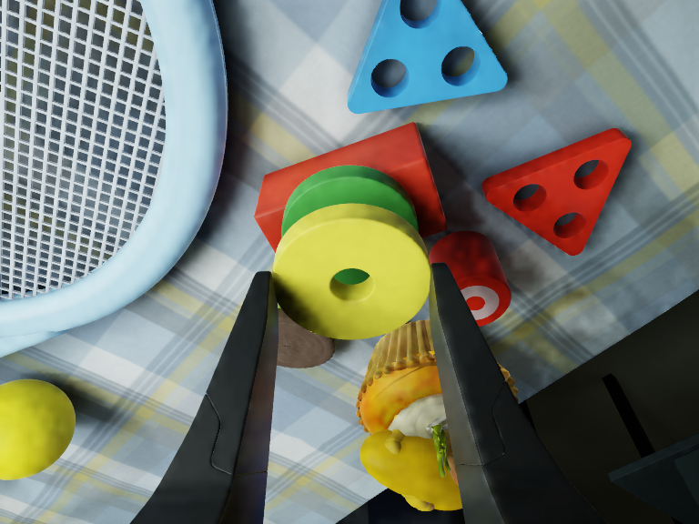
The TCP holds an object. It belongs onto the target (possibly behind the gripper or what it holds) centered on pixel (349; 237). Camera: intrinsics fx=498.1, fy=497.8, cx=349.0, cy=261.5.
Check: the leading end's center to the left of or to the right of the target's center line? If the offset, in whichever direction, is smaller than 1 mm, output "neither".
neither
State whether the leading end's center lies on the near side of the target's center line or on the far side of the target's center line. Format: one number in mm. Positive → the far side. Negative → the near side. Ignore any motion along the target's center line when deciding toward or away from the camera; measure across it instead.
-3.2
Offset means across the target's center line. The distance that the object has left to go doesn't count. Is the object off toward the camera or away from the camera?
toward the camera
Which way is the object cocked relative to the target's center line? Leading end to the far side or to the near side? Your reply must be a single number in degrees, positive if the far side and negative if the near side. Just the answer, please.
0
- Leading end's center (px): [351, 267]
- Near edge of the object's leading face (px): [350, 202]
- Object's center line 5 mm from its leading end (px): [351, 279]
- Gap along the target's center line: 19.0 mm
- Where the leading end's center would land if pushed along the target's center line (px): [350, 229]
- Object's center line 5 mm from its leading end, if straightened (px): [351, 279]
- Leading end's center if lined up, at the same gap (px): [350, 276]
